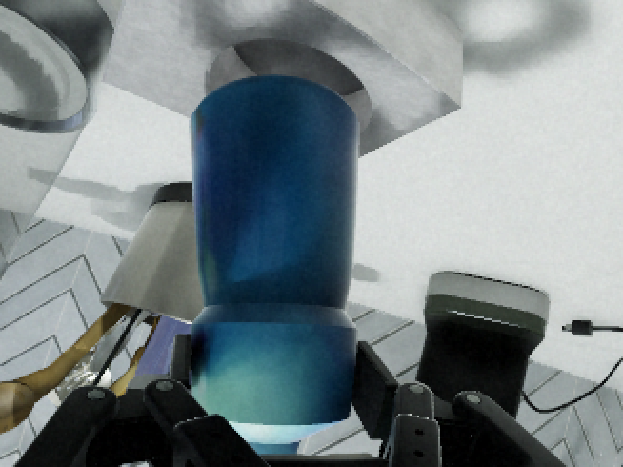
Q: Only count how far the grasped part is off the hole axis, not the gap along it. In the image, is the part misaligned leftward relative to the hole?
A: Yes

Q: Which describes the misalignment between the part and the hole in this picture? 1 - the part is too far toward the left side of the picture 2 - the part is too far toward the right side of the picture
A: 1

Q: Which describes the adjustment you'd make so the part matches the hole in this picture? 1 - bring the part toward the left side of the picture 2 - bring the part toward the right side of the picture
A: 2

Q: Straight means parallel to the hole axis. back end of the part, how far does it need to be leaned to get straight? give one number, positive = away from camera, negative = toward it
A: -3°

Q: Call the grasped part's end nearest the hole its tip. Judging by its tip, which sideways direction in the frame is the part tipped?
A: Left

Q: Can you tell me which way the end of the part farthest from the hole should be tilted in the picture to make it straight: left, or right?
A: Left

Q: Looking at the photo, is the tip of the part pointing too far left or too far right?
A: It's pointing too far left.
